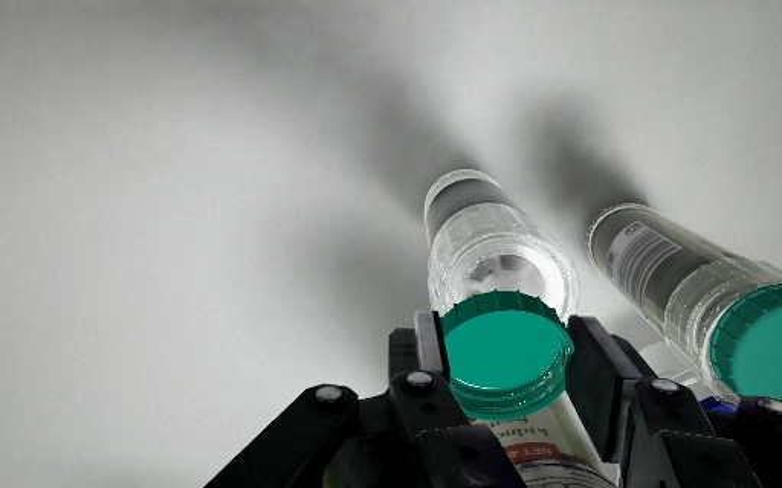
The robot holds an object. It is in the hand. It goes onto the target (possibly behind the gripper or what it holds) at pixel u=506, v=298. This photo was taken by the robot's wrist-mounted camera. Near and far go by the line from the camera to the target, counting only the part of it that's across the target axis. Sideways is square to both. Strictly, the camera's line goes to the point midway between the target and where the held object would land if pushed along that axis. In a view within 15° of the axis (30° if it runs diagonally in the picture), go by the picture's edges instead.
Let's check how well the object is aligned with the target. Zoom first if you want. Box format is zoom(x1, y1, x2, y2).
zoom(370, 170, 630, 430)
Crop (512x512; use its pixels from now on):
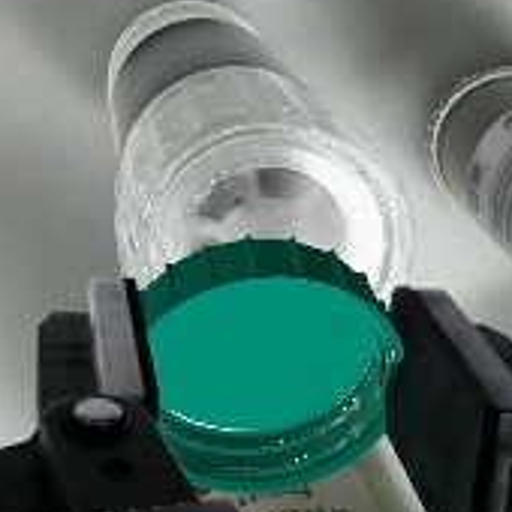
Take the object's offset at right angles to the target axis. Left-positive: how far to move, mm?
-7.5 mm
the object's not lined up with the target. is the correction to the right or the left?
to the right
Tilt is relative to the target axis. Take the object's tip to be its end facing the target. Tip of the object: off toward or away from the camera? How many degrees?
Toward, 13.9°
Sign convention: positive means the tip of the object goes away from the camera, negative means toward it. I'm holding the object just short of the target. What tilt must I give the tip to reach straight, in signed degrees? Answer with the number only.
13.9
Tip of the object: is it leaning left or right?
Right.
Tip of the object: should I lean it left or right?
Left.
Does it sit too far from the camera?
Yes.
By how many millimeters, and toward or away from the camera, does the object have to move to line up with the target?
5.7 mm toward the camera.
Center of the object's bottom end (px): [250, 337]
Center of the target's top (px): [270, 254]
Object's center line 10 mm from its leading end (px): [260, 383]
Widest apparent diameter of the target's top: 240 px
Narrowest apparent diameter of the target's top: 218 px
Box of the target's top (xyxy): [151, 140, 389, 362]
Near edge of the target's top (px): [227, 149]
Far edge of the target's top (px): [310, 354]
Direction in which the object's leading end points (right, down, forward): [0.02, -0.52, 0.86]
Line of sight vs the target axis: 23.4°
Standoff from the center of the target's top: 1.30 cm
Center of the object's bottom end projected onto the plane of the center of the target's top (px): [238, 302]
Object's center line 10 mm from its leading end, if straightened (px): [261, 368]
